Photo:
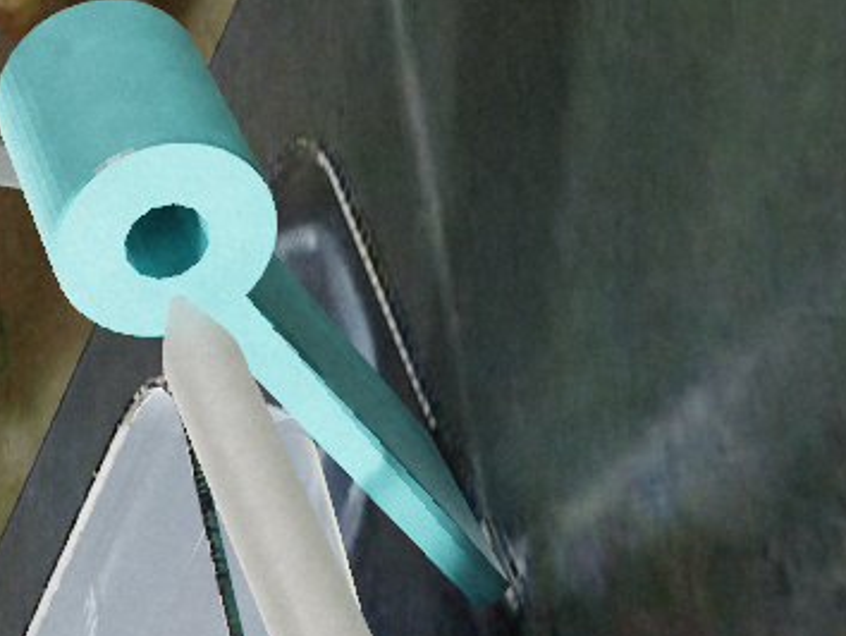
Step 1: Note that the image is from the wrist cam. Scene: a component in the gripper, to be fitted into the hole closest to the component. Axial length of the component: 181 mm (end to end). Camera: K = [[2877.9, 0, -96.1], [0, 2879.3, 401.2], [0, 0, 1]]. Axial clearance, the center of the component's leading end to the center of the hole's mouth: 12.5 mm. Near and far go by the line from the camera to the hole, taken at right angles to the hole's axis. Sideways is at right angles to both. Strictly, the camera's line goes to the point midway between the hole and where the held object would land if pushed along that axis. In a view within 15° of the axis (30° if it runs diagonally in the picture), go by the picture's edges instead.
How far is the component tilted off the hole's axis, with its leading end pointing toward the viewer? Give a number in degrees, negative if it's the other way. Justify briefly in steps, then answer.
If it were straight, the component would be seen about 36° from end-on
It's seen about 31° from end-on
Its back end leans 36 - 31 = 5° toward the viewer, so its leading end points away from the viewer
Answer: -5
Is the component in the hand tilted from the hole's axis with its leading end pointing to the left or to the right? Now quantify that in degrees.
1 deg right
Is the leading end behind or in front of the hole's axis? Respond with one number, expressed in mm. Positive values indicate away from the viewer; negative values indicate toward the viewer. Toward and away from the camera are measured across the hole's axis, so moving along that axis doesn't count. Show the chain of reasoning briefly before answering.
Leading end at (178, 304), hole at (166, 241)
Gap along the axis ≈ 12.5 mm
Pushed straight in, it lands at (138, 214)
Its miss has a component of 36.8 px toward the viewer
Scale that way ≈ 10.85 px/mm
Offset = 36.8 / 10.85 = 3.4 mm
Answer: -3.4
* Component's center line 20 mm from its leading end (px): (238, 449)
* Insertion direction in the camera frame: [-0.16, -0.57, 0.81]
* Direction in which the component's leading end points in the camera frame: [-0.12, -0.51, 0.85]
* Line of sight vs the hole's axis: 35 deg
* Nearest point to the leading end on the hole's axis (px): (207, 332)
